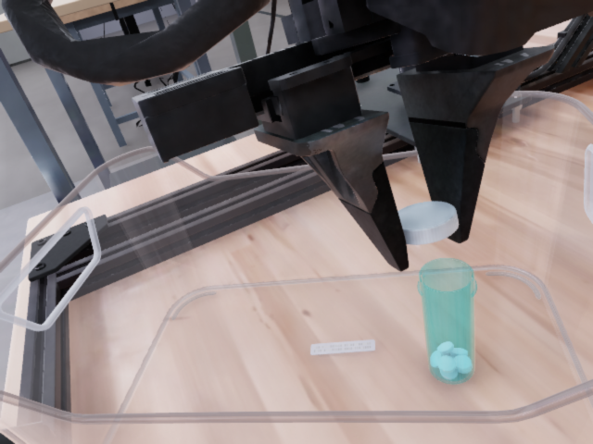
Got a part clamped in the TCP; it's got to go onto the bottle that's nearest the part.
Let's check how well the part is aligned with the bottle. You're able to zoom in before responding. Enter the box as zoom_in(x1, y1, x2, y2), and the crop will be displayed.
zoom_in(360, 180, 500, 320)
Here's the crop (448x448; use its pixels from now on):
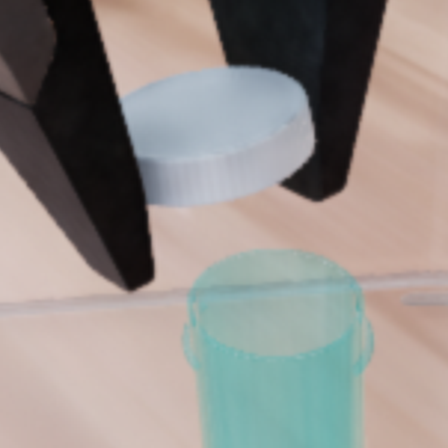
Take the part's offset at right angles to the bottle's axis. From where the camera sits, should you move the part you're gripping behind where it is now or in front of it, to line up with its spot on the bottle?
In front
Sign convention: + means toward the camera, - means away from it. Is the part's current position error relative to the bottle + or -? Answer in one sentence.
The error is -.
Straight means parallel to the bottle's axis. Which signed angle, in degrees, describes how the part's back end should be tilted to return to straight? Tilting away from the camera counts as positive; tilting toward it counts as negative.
-8.8°
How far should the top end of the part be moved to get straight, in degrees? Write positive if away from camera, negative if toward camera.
-8.8°
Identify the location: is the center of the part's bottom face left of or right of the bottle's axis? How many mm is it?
Left, 7.1 mm
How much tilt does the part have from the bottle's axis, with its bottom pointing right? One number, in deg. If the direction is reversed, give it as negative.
6.0
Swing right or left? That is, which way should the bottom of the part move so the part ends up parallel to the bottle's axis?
Left
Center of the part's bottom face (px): (207,156)
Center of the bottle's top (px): (274,301)
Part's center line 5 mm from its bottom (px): (200,121)
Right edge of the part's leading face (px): (315,140)
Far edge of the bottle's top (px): (269,247)
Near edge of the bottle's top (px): (279,360)
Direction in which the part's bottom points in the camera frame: [0.28, 0.88, 0.38]
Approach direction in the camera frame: [0.21, 0.82, 0.54]
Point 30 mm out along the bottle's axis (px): (263,116)
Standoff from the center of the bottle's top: 23.5 mm
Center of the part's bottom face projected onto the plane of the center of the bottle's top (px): (218,296)
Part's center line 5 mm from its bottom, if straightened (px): (204,124)
